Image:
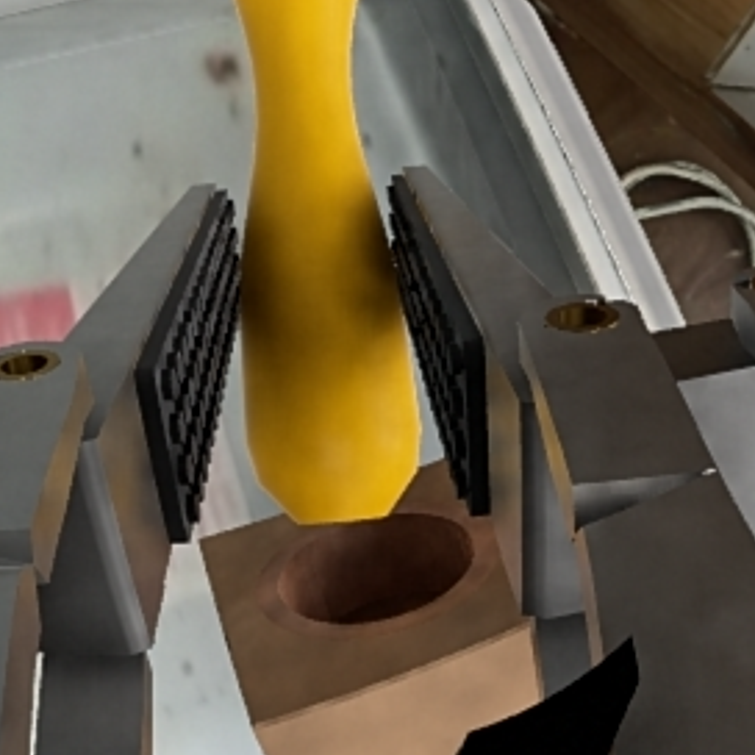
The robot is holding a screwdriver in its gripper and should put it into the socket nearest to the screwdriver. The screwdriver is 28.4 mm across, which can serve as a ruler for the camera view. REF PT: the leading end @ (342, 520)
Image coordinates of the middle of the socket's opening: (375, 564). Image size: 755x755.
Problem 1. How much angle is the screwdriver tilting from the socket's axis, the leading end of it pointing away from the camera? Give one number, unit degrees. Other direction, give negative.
-27
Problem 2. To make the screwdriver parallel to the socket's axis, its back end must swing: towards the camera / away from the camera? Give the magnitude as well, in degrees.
towards, 27°
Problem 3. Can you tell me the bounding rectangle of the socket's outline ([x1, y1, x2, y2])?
[278, 513, 474, 624]
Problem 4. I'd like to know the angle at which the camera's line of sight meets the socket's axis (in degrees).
58°
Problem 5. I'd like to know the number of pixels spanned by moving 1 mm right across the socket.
6.0
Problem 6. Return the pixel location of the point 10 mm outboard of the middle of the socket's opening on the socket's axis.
(361, 515)
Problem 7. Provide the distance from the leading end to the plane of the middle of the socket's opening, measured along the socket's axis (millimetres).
11.0 mm
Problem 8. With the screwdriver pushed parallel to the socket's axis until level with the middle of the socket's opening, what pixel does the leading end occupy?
(359, 574)
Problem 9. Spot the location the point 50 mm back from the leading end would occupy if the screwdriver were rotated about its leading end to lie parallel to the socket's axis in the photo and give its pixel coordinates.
(261, 224)
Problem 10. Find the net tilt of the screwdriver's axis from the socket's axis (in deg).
28°
